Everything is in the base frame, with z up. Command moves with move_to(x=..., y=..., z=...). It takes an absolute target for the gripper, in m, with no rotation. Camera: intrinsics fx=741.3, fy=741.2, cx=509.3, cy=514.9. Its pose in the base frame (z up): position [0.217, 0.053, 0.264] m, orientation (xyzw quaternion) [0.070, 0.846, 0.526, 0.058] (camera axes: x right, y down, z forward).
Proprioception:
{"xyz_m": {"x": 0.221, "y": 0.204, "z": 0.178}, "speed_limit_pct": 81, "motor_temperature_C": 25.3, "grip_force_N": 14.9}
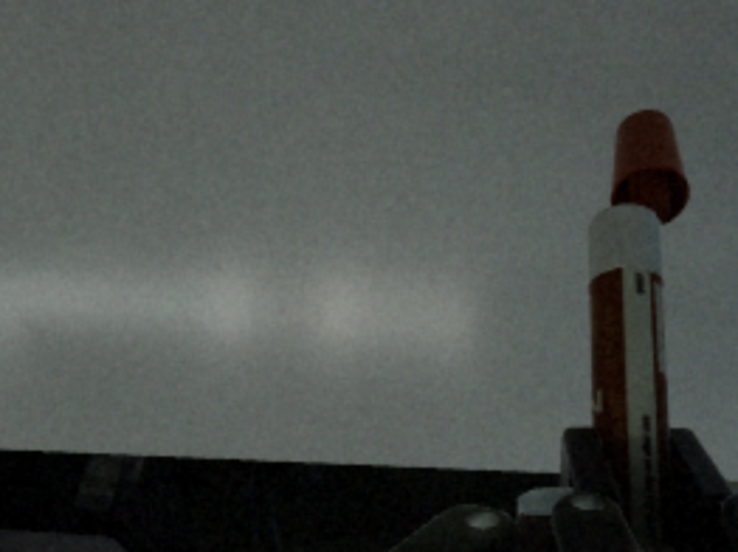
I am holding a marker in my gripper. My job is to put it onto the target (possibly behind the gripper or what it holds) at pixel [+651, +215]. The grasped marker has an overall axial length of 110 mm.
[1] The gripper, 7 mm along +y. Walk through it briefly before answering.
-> Now at {"x": 0.221, "y": 0.204, "z": 0.178}
Move by {"x": 0.000, "y": 0.007, "z": 0.000}
x: 0.221 + 0.000 = 0.221
y: 0.204 + 0.007 = 0.211
z: 0.178 + 0.000 = 0.178
Answer: move_to(x=0.221, y=0.211, z=0.178)
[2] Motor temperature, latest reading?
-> 25.3 C
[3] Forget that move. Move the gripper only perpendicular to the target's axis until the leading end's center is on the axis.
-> move_to(x=0.214, y=0.204, z=0.178)
